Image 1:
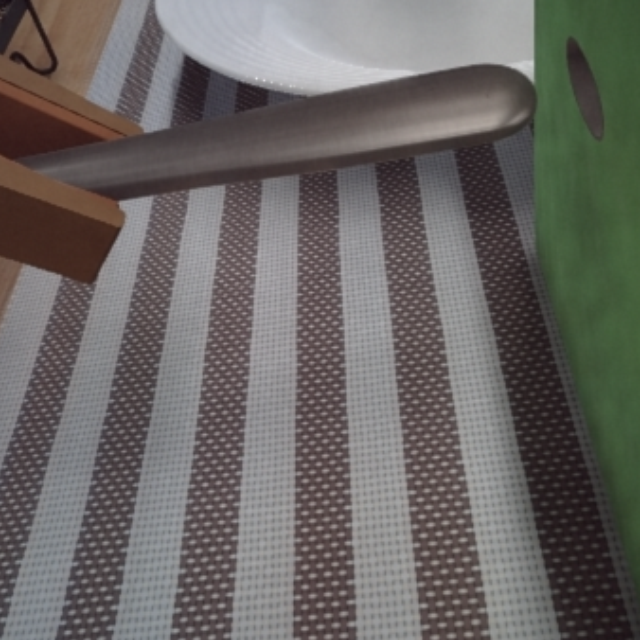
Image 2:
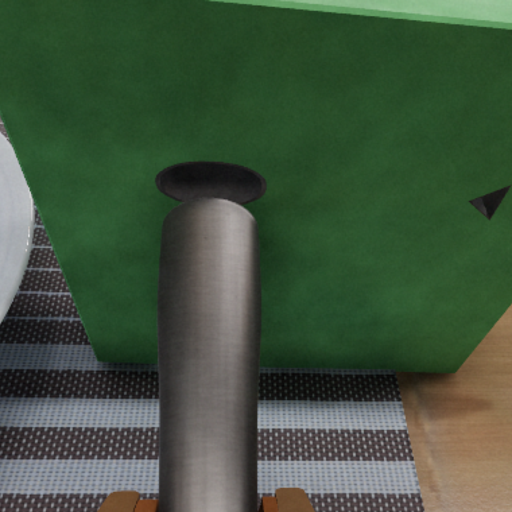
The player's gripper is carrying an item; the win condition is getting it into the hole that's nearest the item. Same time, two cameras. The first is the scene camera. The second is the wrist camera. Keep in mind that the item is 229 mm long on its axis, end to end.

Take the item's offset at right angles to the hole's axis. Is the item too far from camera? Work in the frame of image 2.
No
